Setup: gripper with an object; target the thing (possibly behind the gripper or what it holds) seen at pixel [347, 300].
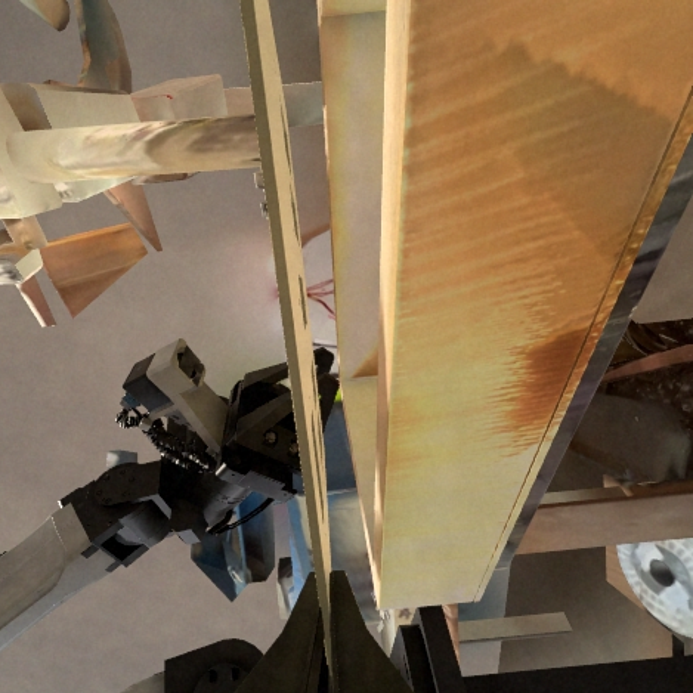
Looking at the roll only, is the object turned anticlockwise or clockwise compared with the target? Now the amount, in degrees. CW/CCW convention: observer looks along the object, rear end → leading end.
anticlockwise, 22.8 degrees

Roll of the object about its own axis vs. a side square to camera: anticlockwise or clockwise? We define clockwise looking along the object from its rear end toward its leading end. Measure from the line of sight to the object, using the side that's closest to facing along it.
clockwise

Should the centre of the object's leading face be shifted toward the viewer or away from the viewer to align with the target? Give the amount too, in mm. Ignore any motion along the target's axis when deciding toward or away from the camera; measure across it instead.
Unclear from this view: probably between 17.0 mm toward and 8.0 mm away. A closer look or another angle would help.

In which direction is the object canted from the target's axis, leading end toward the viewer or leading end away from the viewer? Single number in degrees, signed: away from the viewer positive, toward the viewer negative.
-0.9
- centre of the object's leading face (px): [303, 305]
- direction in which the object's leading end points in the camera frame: [0.99, -0.11, -0.03]
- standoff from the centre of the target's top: 17.8 mm
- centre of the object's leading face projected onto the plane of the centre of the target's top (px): [345, 300]
